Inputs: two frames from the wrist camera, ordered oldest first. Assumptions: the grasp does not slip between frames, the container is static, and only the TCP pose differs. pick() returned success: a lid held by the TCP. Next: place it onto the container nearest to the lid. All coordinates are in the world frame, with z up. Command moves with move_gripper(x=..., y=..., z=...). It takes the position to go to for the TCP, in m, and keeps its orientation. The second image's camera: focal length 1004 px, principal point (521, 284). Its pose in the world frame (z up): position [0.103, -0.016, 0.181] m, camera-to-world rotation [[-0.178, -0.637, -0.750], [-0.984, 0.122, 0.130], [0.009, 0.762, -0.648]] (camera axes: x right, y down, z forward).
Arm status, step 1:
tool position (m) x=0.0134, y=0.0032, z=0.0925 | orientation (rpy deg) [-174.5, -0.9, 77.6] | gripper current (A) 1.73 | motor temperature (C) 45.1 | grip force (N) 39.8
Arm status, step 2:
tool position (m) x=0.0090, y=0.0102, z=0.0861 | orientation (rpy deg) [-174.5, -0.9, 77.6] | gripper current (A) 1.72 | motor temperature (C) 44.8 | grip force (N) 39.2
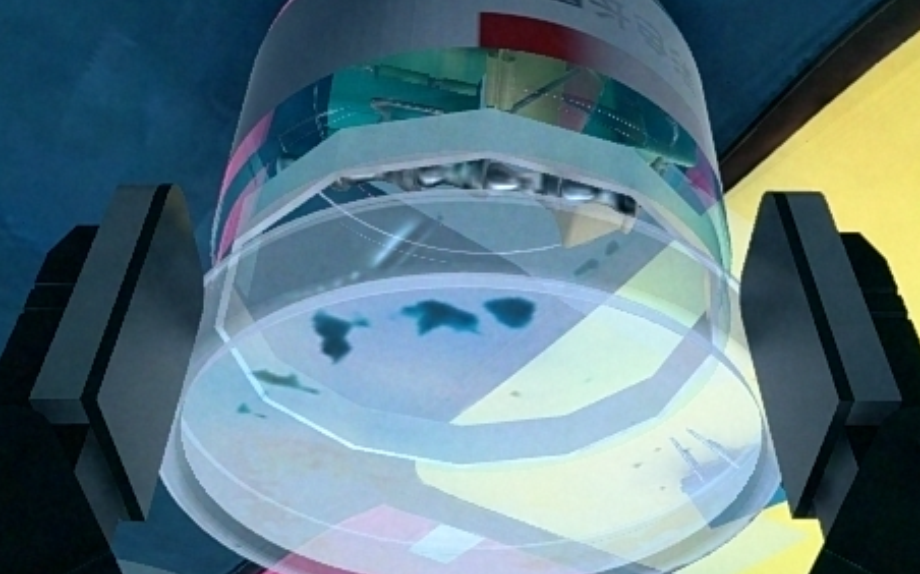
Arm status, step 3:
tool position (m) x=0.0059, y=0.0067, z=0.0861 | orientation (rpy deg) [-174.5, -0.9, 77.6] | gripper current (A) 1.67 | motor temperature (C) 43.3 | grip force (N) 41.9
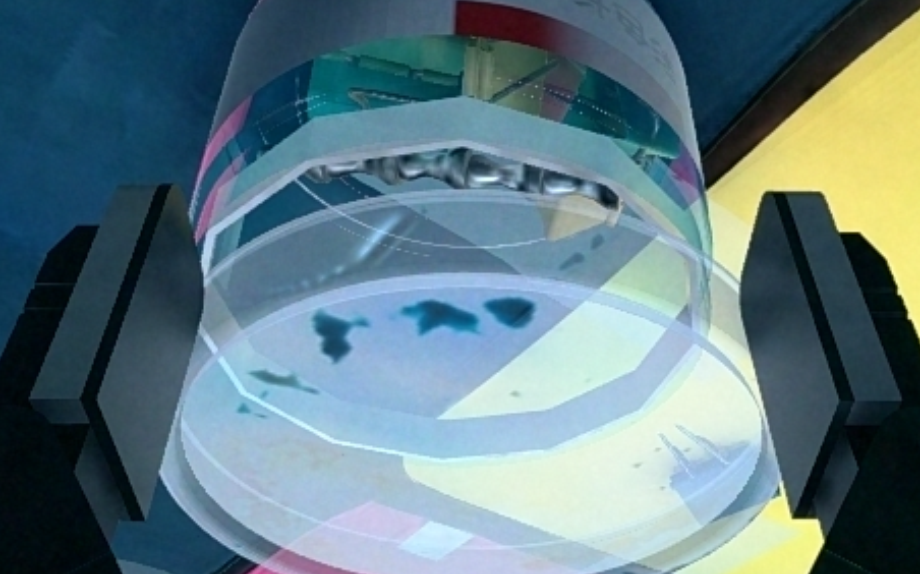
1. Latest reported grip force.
41.9 N

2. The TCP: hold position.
move_gripper(x=0.0059, y=0.0067, z=0.0861)

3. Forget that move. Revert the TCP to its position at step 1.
move_gripper(x=0.0134, y=0.0032, z=0.0925)
